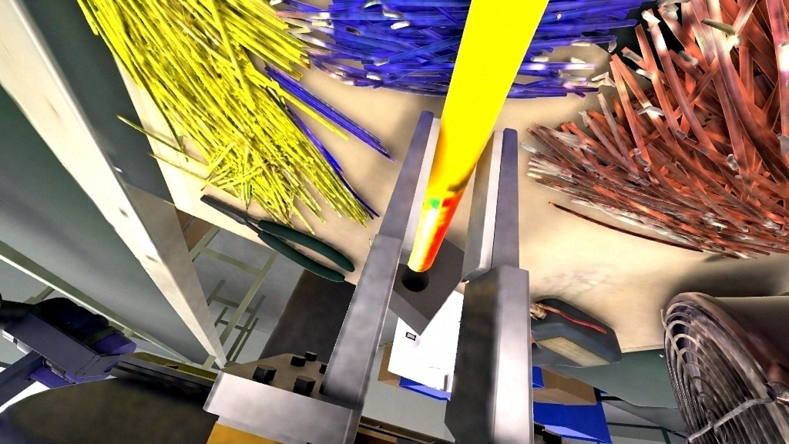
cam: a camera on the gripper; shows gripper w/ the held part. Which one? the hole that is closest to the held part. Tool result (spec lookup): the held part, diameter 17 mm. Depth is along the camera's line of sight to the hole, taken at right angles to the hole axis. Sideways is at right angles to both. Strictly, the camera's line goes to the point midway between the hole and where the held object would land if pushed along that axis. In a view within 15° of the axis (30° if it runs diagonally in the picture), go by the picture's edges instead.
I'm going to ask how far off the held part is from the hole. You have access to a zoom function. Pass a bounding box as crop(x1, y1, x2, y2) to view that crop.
crop(360, 200, 490, 330)
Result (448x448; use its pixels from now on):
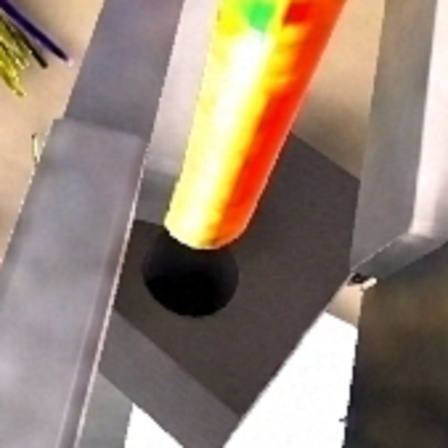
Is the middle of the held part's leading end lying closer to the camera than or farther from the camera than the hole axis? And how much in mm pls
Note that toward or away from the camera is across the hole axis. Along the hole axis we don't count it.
5.7 mm farther
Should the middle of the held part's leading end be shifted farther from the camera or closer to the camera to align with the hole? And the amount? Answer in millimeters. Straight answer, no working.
5.7 mm closer
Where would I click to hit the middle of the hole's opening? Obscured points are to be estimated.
(190, 270)
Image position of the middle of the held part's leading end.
(201, 211)
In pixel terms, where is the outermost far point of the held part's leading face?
(213, 176)
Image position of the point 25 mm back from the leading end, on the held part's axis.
(227, 135)
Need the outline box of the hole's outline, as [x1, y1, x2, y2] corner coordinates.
[141, 227, 238, 316]
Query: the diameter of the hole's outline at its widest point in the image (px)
99
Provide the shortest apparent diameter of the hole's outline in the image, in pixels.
87
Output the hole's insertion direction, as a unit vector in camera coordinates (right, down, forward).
[-0.10, 0.63, 0.77]
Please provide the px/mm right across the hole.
5.3
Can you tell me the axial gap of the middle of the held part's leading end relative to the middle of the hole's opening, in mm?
11.9
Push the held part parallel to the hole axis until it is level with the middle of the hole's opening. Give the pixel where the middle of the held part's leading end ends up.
(190, 242)
